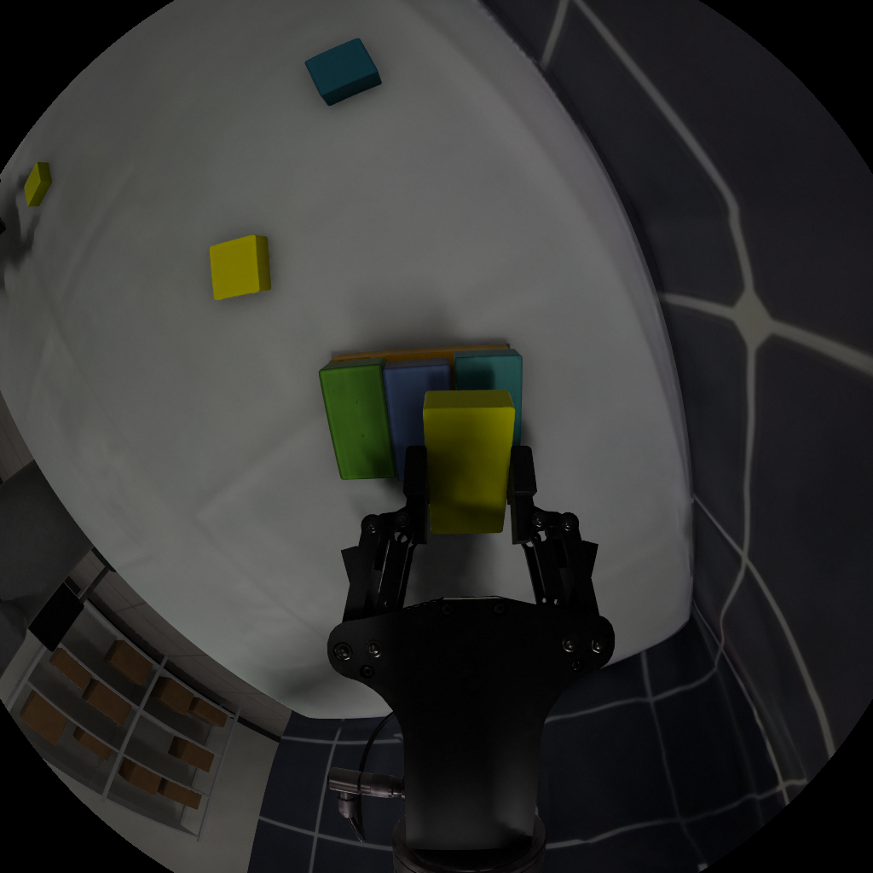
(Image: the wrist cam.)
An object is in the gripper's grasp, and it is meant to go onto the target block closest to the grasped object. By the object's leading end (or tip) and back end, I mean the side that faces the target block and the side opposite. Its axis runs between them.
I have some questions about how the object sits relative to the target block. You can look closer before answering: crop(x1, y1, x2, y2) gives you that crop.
crop(360, 310, 650, 600)
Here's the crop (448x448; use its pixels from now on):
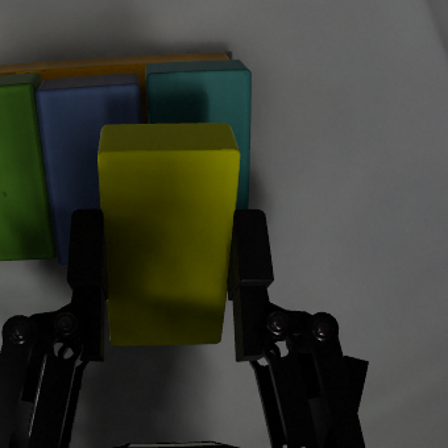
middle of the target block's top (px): (95, 181)
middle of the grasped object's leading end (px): (165, 228)
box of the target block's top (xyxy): [33, 82, 150, 266]
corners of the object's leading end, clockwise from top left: (100, 123), (231, 122), (215, 309), (112, 311)
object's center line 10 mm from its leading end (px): (167, 251)
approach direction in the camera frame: [0.02, -0.43, 0.90]
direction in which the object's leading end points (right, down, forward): [0.03, -0.53, 0.85]
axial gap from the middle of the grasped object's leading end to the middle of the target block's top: 28 mm
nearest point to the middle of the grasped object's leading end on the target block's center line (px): (89, 226)
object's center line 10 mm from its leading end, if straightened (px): (168, 248)
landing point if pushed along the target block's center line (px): (160, 183)
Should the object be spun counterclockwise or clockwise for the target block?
Counterclockwise
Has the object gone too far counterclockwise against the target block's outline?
No
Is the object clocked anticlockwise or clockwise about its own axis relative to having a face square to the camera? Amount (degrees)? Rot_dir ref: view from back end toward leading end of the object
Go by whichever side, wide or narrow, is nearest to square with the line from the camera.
clockwise, 4°
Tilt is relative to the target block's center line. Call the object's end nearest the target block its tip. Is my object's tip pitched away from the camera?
No.
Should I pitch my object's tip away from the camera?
Yes.
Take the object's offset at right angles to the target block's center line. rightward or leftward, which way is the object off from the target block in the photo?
rightward
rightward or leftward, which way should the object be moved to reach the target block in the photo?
leftward
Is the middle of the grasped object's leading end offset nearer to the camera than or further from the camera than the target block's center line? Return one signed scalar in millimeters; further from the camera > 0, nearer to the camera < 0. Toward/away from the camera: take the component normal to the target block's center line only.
0
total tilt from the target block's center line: 6°
